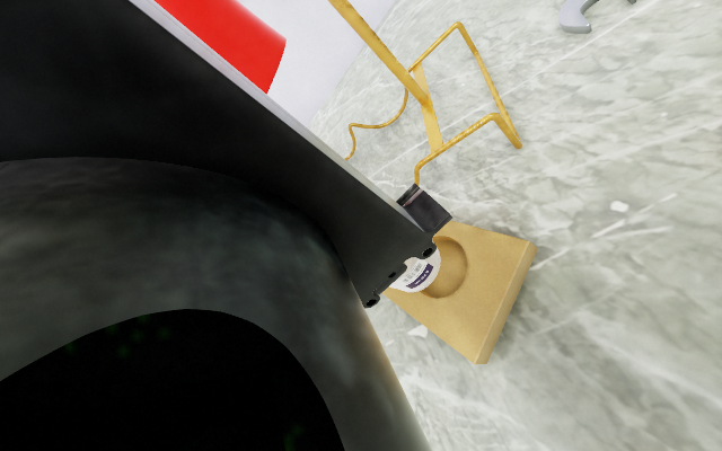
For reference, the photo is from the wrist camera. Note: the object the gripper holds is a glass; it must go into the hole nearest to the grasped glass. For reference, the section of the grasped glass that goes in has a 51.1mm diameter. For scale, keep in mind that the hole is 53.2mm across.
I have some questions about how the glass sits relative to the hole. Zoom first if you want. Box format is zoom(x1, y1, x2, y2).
zoom(350, 180, 510, 340)
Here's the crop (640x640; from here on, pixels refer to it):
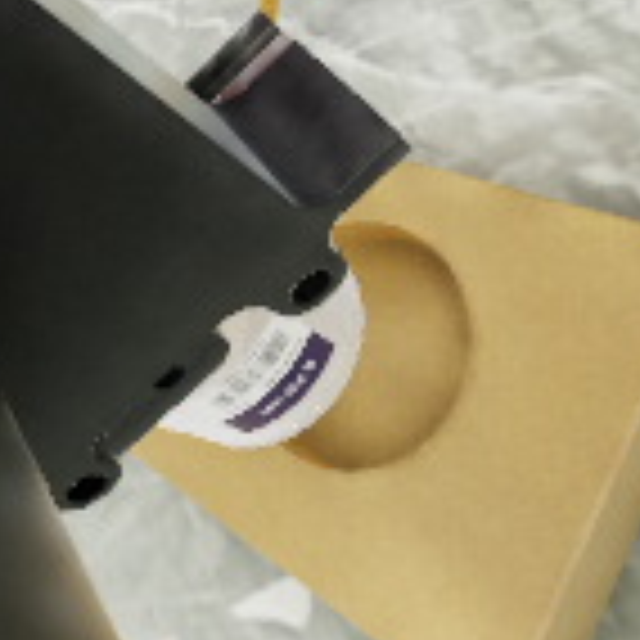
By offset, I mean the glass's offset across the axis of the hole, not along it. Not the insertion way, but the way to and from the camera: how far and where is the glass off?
13.1 mm too far from the camera
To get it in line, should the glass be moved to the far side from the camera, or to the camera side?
To the camera side, 13.1 mm.
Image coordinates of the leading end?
[259, 336]
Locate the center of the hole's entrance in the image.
[346, 341]
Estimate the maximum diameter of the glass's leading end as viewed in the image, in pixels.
227
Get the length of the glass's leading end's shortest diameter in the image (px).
183
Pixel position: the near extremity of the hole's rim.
[463, 386]
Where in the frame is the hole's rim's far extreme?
[252, 305]
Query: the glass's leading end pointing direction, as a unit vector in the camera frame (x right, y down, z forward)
[0.68, 0.45, 0.58]
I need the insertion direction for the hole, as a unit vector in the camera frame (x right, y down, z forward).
[0.73, 0.32, 0.60]
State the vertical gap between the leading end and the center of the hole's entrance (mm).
10.9
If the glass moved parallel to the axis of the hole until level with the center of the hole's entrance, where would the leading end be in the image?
[288, 347]
